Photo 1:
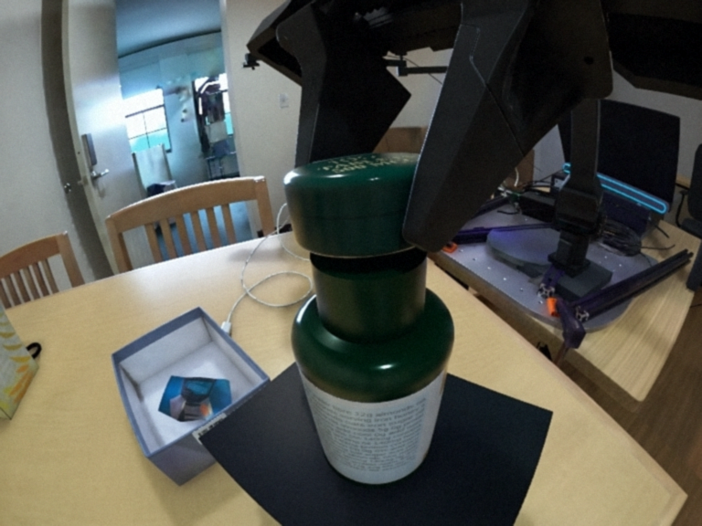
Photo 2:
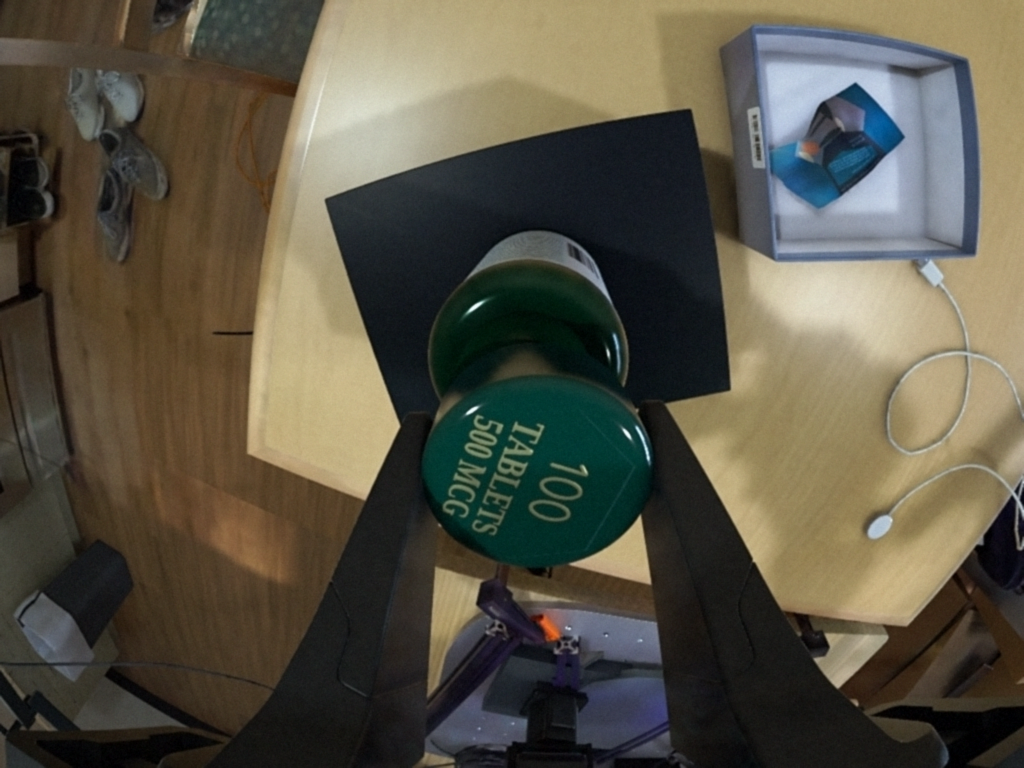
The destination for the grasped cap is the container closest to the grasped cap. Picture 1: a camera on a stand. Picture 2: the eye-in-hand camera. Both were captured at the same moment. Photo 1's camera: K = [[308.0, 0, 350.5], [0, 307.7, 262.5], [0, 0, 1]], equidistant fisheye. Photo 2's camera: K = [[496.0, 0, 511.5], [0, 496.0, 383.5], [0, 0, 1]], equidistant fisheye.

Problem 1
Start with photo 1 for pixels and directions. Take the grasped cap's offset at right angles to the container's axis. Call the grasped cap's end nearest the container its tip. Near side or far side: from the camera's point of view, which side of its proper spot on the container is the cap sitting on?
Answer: Far side

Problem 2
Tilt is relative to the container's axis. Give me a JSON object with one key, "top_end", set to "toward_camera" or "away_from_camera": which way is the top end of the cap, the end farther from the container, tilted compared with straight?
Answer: {"top_end": "away_from_camera"}

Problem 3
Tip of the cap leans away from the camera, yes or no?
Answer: No

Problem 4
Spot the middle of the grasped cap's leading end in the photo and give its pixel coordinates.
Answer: [367, 227]

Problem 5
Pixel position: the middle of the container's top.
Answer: [368, 249]

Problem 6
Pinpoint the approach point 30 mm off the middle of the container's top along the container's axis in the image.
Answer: [360, 132]

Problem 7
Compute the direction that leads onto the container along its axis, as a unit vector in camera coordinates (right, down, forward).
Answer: [0.07, 0.87, 0.48]

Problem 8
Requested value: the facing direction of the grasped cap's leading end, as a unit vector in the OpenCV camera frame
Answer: [0.12, 0.90, 0.43]

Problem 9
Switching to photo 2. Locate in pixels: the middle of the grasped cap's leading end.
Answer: [536, 436]

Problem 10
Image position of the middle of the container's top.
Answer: [519, 411]

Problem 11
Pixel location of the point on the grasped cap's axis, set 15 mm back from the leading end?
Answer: [538, 480]

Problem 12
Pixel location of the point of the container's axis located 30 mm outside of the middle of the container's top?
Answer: [504, 503]

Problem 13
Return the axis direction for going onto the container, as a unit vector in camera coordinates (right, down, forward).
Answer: [0.09, -0.41, 0.91]

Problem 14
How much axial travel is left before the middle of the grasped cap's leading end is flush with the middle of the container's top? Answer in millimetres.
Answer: 4.2 mm

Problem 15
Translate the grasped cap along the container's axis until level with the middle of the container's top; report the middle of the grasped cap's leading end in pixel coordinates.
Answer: [537, 425]

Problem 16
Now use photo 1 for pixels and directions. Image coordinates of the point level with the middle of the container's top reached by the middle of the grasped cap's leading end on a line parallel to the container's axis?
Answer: [368, 241]
